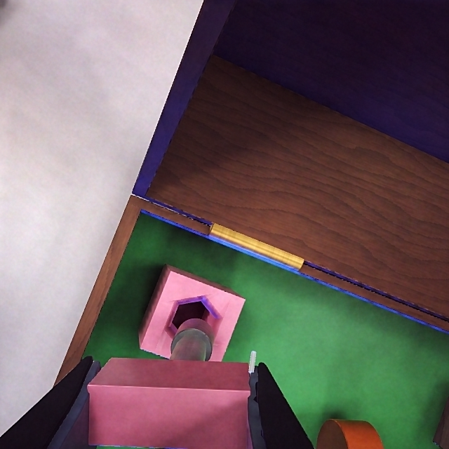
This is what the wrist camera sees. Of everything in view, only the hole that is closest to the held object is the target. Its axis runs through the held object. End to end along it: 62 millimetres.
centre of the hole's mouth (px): (193, 323)
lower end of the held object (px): (195, 337)
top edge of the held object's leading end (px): (195, 318)
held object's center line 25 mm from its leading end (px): (187, 360)
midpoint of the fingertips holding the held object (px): (176, 379)
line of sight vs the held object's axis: 14°
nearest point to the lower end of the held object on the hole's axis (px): (197, 329)
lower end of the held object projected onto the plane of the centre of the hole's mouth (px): (191, 330)
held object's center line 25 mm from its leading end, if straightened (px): (208, 359)
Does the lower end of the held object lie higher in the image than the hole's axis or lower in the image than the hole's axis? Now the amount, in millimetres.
2 mm lower
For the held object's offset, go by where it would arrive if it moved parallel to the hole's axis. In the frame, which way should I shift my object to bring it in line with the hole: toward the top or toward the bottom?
top
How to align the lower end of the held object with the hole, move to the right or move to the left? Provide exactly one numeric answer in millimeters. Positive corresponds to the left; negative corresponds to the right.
-1
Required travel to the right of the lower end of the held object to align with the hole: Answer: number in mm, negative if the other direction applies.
1
